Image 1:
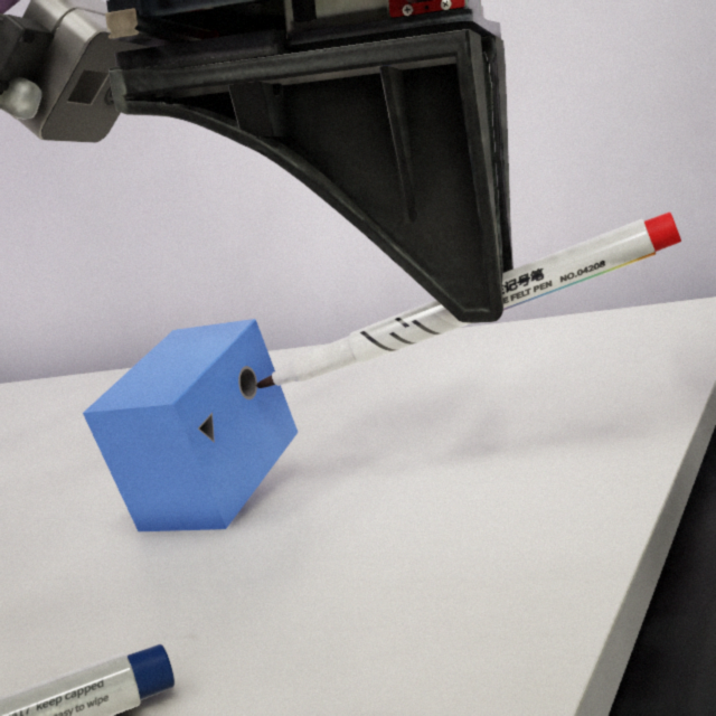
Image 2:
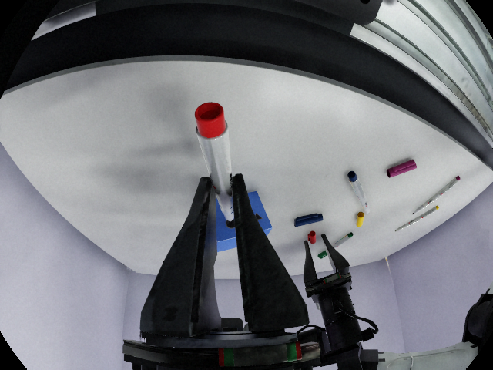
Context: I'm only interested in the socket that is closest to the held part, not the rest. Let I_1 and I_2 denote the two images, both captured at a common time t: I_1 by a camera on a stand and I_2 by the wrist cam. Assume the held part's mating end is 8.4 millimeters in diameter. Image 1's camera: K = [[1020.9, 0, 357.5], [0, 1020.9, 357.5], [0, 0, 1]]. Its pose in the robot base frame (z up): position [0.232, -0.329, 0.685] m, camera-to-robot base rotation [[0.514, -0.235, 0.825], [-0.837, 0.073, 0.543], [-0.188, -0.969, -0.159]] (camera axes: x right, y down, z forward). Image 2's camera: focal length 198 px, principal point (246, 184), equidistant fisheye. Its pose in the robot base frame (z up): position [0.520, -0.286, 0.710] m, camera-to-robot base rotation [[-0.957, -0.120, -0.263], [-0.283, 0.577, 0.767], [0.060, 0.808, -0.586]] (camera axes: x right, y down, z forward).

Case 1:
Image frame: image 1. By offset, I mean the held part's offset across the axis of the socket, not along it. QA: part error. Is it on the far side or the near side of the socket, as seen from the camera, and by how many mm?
Far side, 1.1 mm

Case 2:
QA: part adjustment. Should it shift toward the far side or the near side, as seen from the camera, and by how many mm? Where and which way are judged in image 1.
Near side, 1.1 mm

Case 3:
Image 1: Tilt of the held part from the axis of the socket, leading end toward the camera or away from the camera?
Toward

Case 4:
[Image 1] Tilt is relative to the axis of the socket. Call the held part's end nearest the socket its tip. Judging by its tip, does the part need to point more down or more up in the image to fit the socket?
up
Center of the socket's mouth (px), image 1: (248, 382)
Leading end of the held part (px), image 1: (257, 386)
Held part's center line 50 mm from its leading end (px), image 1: (397, 332)
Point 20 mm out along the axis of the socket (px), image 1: (301, 377)
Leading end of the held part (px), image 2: (230, 220)
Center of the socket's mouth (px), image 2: (231, 223)
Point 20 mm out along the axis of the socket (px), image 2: (233, 213)
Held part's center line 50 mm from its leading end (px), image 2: (226, 203)
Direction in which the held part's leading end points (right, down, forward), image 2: [-0.02, 0.41, 0.91]
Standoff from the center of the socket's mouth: 2.6 mm
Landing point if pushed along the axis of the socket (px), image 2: (230, 221)
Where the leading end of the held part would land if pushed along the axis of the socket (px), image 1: (250, 386)
